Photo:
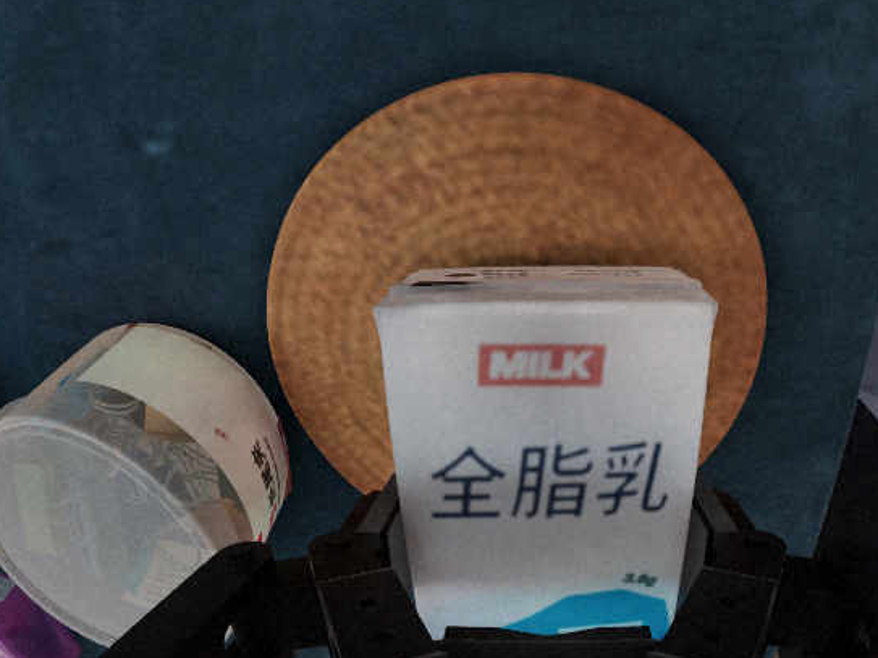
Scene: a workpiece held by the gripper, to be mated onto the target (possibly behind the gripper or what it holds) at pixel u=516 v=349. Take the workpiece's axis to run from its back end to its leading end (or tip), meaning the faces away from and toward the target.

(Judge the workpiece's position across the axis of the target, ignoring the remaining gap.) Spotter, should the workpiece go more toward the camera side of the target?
Yes
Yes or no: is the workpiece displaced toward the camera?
No
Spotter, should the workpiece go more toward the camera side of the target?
Yes
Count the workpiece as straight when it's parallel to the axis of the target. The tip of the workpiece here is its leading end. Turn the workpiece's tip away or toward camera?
toward
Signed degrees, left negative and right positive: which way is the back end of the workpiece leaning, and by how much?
-2°
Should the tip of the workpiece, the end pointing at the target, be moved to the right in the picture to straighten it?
No
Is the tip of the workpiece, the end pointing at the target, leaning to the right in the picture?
Yes
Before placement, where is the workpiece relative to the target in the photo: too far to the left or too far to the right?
It's too far to the right.
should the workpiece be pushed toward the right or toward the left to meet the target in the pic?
toward the left
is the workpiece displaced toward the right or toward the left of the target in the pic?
toward the right
